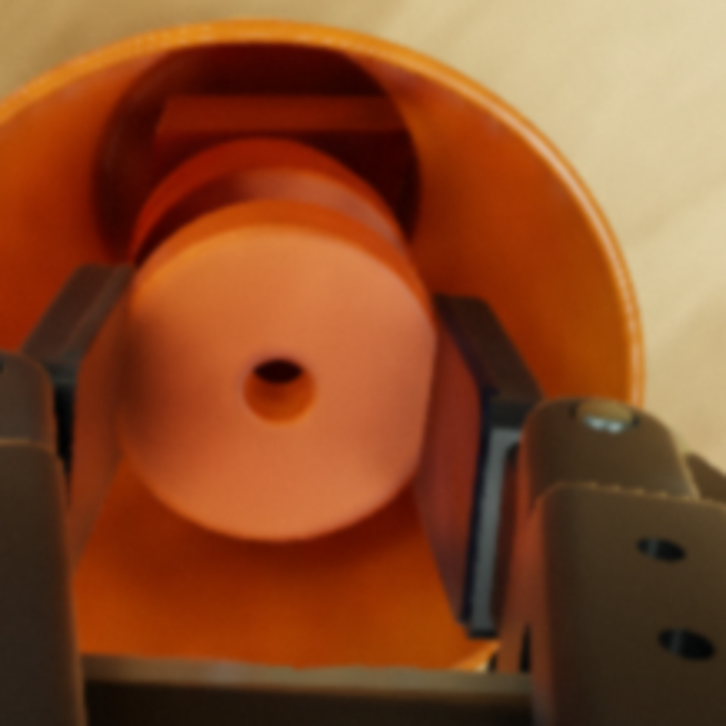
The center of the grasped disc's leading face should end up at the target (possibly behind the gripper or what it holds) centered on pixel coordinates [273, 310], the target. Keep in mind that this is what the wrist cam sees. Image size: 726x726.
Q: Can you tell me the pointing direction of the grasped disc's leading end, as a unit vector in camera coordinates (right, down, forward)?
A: [-0.09, -0.30, 0.95]
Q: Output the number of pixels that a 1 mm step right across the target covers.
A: 8.1
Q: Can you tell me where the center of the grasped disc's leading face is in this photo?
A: [278, 353]
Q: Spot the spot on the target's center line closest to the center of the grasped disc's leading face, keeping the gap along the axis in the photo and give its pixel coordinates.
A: [276, 352]
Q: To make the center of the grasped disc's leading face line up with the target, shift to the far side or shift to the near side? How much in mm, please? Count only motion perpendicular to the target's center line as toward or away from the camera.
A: 0 mm
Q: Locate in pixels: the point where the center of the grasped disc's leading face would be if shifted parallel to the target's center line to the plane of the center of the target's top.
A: [276, 311]
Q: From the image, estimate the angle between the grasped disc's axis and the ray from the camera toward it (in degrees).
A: 23.3°
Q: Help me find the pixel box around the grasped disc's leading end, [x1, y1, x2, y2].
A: [115, 199, 436, 496]
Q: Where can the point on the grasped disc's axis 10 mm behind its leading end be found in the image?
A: [278, 391]
